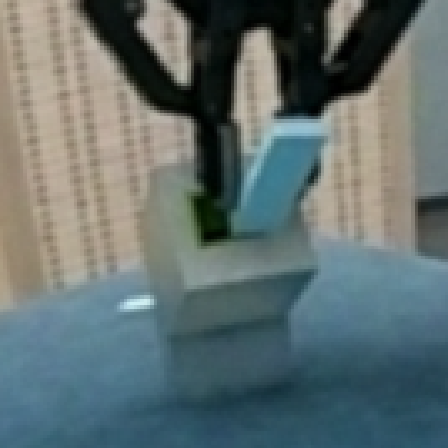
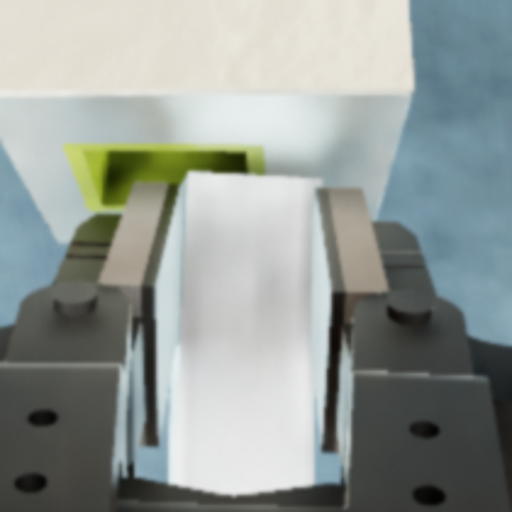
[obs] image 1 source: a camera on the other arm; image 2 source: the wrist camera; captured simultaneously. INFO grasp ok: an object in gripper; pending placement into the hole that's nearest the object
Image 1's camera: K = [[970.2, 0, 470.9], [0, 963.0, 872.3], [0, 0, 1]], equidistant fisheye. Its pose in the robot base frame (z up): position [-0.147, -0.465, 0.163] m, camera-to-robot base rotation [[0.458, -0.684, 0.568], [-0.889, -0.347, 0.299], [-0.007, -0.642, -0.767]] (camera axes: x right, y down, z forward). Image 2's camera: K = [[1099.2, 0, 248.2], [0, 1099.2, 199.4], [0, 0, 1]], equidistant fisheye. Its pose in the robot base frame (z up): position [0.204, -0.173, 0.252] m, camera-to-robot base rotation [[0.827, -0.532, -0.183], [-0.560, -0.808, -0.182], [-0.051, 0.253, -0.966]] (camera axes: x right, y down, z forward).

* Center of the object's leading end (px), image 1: x=253, y=214
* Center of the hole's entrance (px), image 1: x=224, y=215
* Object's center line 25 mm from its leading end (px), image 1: x=267, y=186
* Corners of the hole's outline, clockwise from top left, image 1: x=190, y=196, x=246, y=187, x=259, y=234, x=202, y=244
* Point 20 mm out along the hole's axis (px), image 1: x=234, y=193
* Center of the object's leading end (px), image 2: x=245, y=189
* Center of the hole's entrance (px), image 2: x=170, y=180
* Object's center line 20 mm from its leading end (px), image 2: x=245, y=317
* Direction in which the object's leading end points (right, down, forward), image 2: [0.00, -0.94, 0.35]
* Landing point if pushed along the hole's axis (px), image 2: x=245, y=185
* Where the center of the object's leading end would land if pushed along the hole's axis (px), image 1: x=253, y=215
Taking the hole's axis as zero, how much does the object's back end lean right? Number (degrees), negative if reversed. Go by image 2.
0
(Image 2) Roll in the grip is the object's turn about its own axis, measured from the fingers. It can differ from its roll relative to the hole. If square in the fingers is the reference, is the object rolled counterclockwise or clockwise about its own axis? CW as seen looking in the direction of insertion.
Clockwise
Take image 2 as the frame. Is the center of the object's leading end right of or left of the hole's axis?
Right
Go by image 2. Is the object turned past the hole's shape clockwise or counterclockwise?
clockwise
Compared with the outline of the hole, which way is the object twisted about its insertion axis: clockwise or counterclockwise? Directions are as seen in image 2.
It's twisted clockwise.
